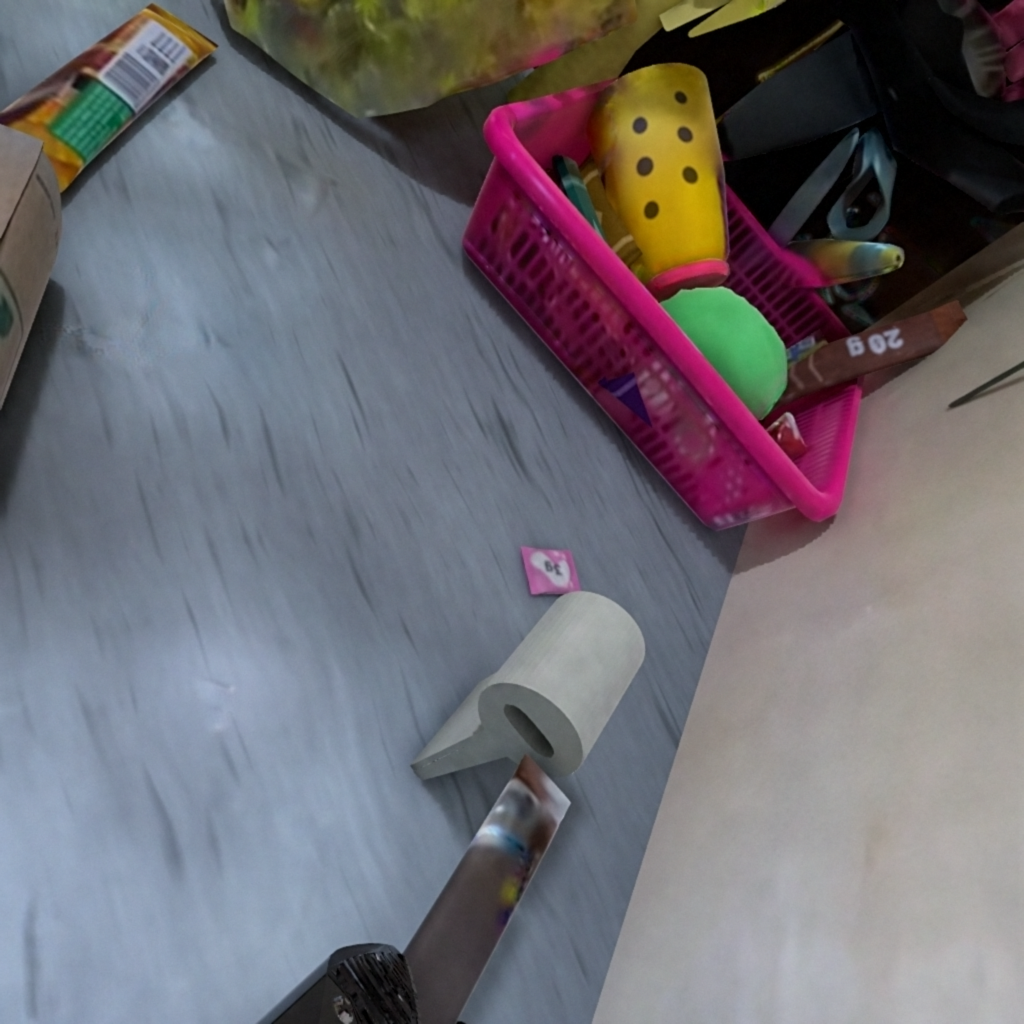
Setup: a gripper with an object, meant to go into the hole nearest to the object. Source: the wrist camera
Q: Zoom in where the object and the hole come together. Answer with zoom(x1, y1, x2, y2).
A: zoom(280, 554, 750, 1024)
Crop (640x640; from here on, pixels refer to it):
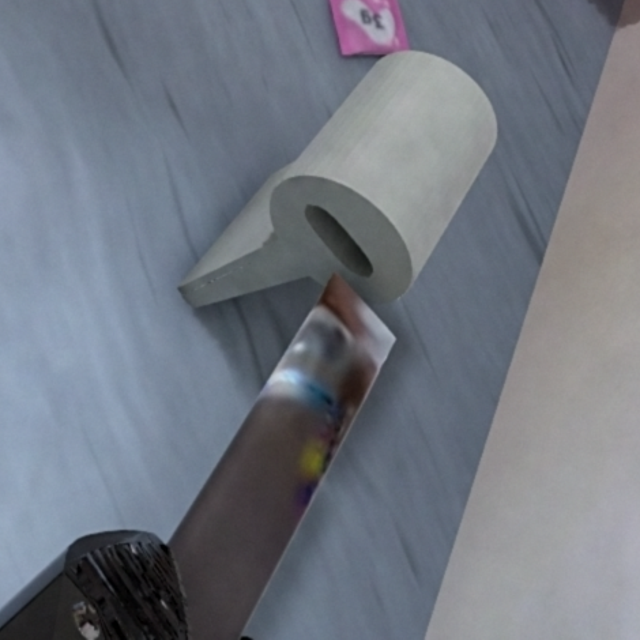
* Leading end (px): (365, 304)
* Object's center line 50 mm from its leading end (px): (256, 495)
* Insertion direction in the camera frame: [0.50, -0.46, 0.73]
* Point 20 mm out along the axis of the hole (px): (294, 303)
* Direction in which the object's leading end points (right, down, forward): [0.47, -0.48, 0.74]
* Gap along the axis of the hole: 3.2 mm
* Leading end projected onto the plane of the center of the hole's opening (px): (372, 294)
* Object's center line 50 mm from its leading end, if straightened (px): (249, 490)
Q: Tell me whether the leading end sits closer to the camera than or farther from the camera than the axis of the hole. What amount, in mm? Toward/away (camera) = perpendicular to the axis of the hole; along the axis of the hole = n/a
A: Farther, 9.4 mm
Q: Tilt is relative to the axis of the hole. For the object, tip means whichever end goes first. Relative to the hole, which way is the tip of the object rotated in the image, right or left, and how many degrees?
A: Left, 2 degrees
